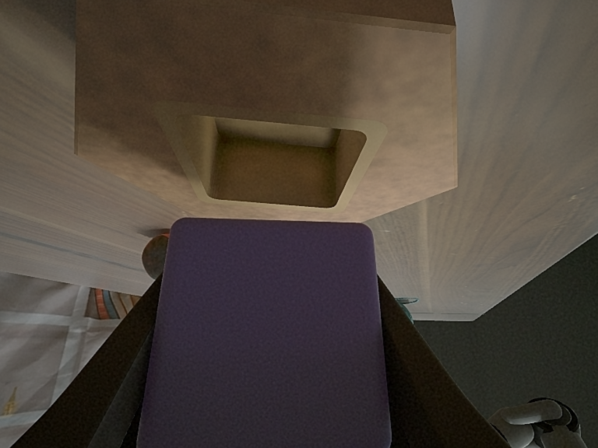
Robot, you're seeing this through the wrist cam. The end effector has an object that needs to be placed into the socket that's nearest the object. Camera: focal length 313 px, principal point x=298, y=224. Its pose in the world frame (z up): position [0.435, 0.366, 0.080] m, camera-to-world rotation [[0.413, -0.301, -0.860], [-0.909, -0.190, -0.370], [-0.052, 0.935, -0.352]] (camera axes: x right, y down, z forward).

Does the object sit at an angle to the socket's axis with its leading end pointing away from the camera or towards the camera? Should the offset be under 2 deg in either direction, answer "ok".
ok
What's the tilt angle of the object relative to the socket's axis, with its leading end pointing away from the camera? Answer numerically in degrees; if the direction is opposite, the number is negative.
+1
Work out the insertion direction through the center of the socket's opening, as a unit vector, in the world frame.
[0.00, 0.00, -1.00]
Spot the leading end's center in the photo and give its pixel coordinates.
x=273, y=245
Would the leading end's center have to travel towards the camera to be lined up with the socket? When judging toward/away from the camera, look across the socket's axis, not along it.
yes
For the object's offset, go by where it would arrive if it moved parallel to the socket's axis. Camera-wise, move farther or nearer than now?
Nearer
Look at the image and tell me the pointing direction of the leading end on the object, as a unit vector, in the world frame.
[-0.03, 0.05, -1.00]
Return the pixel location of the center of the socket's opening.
x=272, y=172
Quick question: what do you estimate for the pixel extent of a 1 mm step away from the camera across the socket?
1.8
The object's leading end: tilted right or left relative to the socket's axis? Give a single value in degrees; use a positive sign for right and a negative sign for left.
-3
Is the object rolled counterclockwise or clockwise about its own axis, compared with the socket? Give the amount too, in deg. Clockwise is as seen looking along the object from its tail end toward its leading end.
0 deg
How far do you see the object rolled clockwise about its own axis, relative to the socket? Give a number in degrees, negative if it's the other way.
0
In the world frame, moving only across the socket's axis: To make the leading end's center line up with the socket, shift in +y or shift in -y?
+y
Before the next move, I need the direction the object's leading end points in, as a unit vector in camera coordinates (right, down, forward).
[0.00, -0.93, 0.36]
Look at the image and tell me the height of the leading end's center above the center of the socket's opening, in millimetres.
21 mm
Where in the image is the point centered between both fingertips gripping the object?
x=272, y=278
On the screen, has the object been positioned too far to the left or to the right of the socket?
It has been positioned too far to the right.
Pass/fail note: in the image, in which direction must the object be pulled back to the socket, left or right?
Left
